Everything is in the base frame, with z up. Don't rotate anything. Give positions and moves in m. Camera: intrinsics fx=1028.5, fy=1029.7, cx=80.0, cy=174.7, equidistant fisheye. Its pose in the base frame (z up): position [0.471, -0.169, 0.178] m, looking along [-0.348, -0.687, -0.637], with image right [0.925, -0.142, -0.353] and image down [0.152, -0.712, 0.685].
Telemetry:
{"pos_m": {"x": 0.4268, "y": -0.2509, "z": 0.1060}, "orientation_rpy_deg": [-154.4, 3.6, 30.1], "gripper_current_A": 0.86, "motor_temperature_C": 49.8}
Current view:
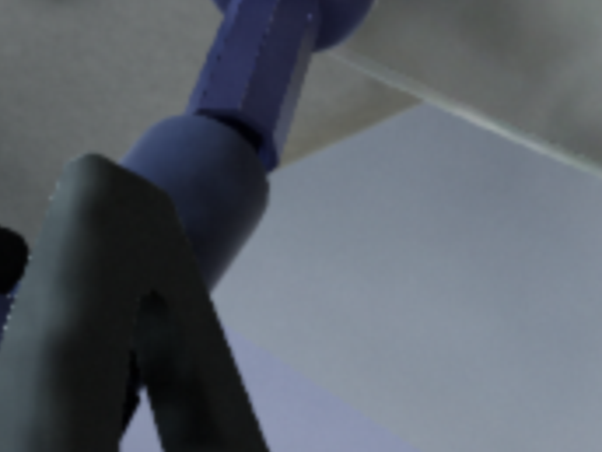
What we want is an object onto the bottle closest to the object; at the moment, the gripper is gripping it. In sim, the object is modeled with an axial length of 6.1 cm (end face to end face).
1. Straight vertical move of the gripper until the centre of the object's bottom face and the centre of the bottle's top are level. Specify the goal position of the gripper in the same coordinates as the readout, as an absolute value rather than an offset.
{"x": 0.4268, "y": -0.2509, "z": 0.0962}
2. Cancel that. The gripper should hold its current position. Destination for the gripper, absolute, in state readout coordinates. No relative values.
{"x": 0.4268, "y": -0.2509, "z": 0.1060}
